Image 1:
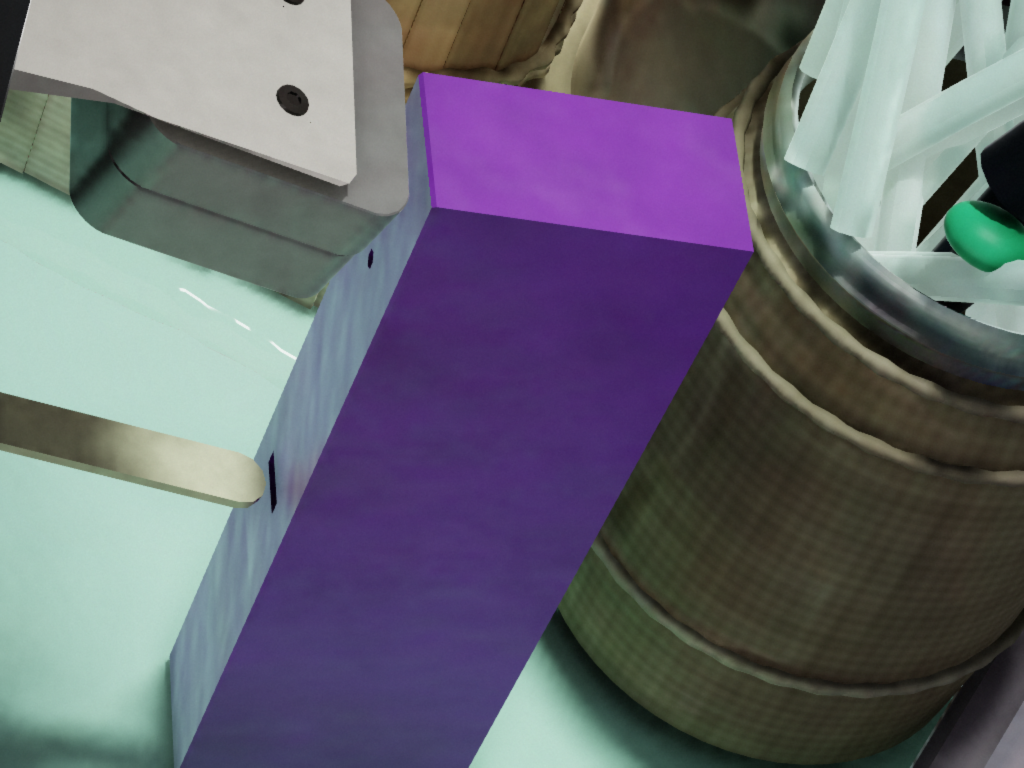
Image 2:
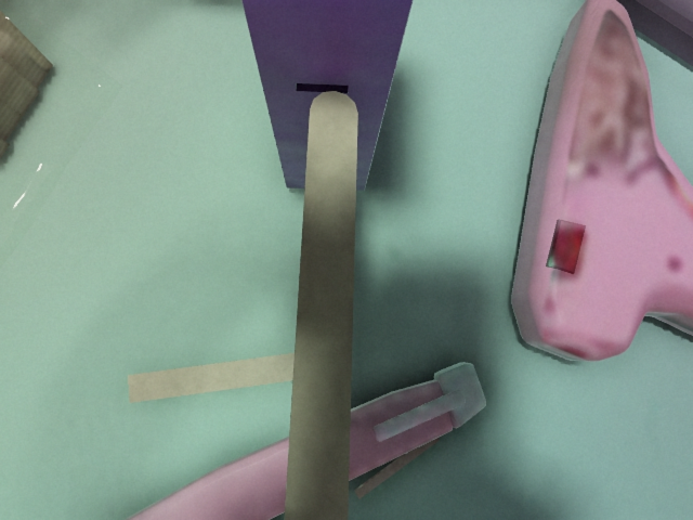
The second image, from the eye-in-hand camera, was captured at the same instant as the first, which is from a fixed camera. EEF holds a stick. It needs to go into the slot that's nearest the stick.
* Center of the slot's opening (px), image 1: (272, 482)
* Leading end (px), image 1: (263, 486)
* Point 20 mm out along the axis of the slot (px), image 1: (154, 468)
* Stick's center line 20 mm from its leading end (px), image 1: (151, 458)
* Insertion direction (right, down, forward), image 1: [0.95, 0.12, 0.29]
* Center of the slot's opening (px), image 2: (321, 88)
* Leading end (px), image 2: (334, 94)
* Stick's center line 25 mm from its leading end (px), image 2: (329, 205)
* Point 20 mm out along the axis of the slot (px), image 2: (318, 180)
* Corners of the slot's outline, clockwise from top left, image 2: (295, 83), (348, 85), (347, 93), (296, 91)
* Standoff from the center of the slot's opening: 2 mm
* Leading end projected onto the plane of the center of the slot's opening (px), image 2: (334, 84)
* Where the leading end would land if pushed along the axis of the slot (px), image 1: (276, 488)

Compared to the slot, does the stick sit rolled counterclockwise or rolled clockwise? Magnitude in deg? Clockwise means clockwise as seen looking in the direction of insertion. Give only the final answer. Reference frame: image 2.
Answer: 4.8 degrees clockwise

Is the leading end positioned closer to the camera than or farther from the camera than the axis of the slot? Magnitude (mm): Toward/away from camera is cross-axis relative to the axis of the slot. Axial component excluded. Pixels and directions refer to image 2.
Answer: 2 mm closer

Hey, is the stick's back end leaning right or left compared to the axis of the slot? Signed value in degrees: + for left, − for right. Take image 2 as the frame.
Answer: 0.9

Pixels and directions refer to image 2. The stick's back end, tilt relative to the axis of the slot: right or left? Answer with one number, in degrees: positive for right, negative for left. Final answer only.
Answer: -0.9

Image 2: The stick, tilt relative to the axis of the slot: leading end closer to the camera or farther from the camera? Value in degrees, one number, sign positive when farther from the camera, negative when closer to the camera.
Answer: 10.1

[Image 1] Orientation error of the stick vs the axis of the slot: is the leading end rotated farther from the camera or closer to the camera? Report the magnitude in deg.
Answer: 7.5 degrees farther
